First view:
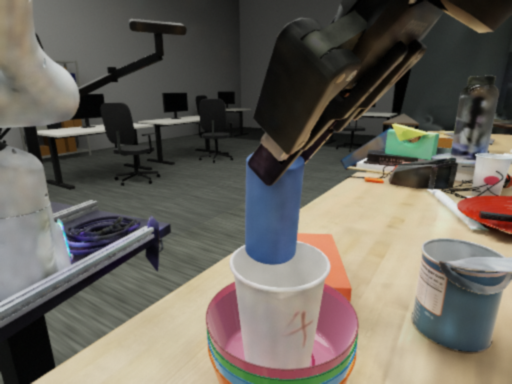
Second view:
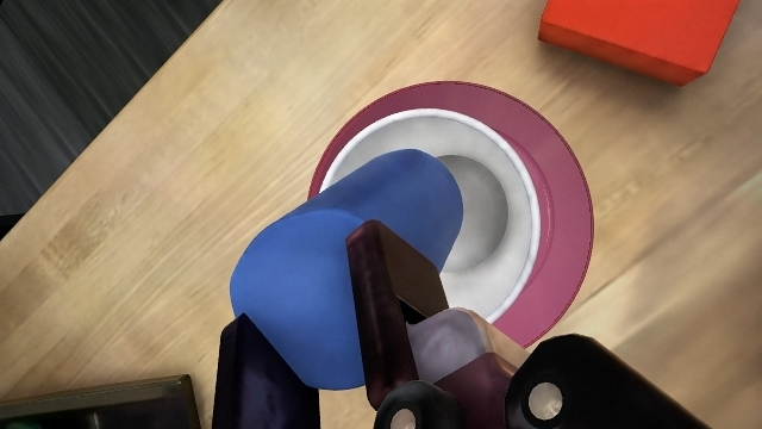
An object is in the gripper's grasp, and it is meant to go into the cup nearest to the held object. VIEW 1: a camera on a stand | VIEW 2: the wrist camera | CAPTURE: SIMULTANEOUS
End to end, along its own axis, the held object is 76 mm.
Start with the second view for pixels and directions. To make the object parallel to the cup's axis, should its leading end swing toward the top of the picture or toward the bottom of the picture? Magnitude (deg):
down, 11 degrees
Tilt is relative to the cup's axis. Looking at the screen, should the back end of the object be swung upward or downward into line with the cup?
upward
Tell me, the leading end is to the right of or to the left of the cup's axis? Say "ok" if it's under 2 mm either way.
left
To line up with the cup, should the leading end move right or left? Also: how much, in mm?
right, 4.6 mm
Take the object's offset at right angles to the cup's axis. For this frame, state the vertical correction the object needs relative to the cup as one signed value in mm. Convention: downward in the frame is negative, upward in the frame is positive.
-7.7 mm
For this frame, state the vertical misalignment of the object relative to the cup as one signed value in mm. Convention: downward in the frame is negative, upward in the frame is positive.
+7.7 mm
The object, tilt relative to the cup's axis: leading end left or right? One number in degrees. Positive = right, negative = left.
1
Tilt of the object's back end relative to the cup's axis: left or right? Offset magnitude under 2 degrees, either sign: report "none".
none
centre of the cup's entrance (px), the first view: [279, 260]
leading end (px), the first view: [270, 248]
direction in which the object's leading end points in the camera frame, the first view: [-0.04, 0.89, 0.46]
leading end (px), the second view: [403, 208]
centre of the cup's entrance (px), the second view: [420, 229]
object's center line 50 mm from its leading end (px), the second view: [360, 258]
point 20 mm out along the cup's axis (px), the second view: [409, 235]
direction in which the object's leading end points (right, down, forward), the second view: [0.24, -0.26, 0.94]
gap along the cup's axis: 6.8 mm
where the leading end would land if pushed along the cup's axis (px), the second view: [407, 207]
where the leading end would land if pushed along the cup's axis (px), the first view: [270, 256]
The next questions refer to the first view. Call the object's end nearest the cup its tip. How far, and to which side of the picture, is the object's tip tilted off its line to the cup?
3° to the left
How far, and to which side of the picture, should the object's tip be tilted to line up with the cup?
3° to the right
